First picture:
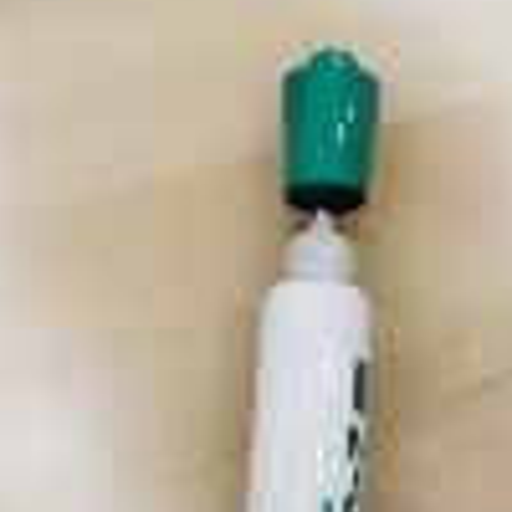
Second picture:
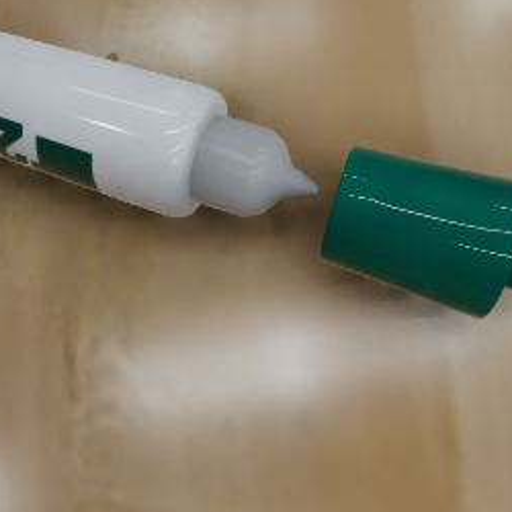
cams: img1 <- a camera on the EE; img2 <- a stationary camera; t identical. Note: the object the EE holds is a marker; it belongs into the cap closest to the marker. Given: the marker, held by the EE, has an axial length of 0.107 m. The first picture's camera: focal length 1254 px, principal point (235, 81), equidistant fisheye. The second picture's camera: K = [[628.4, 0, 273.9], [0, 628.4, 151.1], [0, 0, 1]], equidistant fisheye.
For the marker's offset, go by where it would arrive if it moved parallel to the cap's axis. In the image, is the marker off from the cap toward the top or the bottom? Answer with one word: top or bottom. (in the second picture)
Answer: top

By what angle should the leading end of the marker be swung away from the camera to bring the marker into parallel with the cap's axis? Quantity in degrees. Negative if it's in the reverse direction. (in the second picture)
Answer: 0

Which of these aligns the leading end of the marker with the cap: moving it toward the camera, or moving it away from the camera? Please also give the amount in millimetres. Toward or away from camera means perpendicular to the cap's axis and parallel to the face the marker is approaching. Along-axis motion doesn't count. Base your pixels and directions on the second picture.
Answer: Away, 0.8 mm

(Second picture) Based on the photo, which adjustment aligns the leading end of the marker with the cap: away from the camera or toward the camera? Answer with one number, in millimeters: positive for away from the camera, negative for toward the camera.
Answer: +0.8
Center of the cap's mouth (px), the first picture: (325, 198)
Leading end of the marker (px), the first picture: (323, 211)
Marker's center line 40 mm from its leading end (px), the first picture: (308, 443)
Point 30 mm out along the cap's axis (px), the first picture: (315, 368)
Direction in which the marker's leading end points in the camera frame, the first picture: [0.08, -0.88, 0.47]
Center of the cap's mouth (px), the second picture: (337, 202)
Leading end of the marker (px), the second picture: (317, 191)
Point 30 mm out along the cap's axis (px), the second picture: (124, 137)
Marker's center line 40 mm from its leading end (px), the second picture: (47, 108)
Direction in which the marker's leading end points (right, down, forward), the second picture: [0.95, 0.28, -0.17]
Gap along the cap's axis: 2.7 mm
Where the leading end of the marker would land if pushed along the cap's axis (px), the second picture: (338, 197)
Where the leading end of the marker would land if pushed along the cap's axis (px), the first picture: (323, 196)
